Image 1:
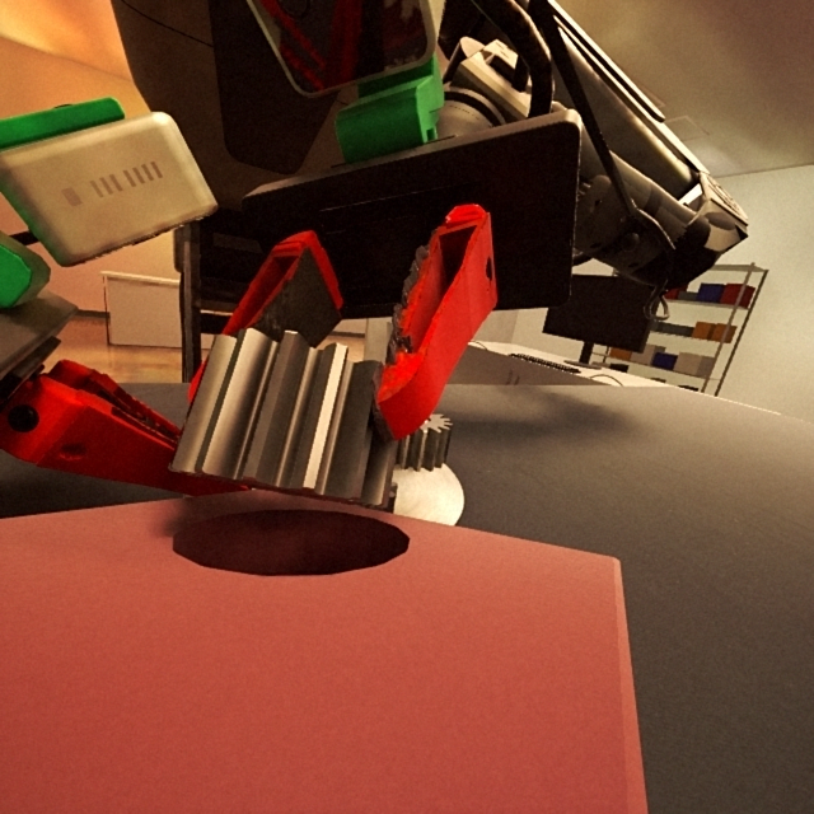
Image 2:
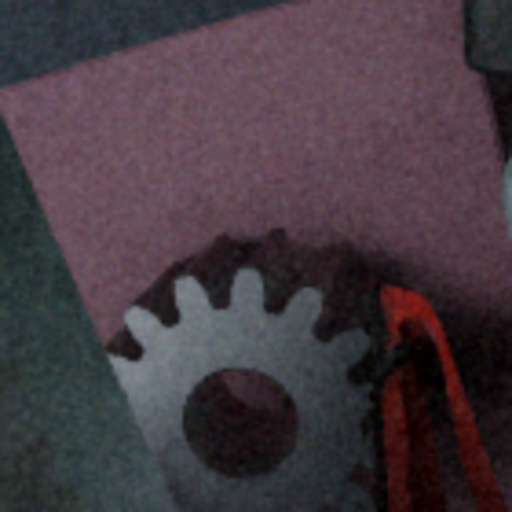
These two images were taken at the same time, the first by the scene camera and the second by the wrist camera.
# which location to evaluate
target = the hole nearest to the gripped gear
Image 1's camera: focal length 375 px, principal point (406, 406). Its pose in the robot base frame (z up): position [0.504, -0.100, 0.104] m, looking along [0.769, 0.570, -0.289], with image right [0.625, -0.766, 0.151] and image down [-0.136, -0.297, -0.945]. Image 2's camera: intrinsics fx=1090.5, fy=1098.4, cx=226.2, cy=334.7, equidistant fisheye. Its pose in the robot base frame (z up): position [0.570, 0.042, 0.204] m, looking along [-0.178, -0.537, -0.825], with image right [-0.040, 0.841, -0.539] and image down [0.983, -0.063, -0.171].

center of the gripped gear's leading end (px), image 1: (284, 491)
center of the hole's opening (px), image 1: (300, 533)
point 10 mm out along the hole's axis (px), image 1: (305, 482)
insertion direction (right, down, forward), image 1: [-0.08, 0.99, -0.07]
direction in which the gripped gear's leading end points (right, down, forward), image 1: [-0.16, 0.94, -0.30]
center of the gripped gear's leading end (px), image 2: (269, 364)
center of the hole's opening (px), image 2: (258, 372)
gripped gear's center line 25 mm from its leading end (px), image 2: (241, 423)
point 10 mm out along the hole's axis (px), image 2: (241, 378)
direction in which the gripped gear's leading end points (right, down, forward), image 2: [0.19, -0.29, 0.94]
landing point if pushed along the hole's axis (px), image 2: (281, 360)
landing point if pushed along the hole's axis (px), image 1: (280, 530)

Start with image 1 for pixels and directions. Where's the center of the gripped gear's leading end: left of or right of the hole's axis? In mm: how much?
left, 3.9 mm

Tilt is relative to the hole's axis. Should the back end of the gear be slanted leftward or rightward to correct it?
It should be slanted leftward.

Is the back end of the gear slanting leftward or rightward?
It slants rightward.

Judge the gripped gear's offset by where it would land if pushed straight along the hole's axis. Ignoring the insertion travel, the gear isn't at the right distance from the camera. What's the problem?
It's too far from the camera.

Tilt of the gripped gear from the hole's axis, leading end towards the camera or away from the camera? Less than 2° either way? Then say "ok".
towards

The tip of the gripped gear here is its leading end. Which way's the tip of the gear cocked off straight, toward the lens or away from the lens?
Toward
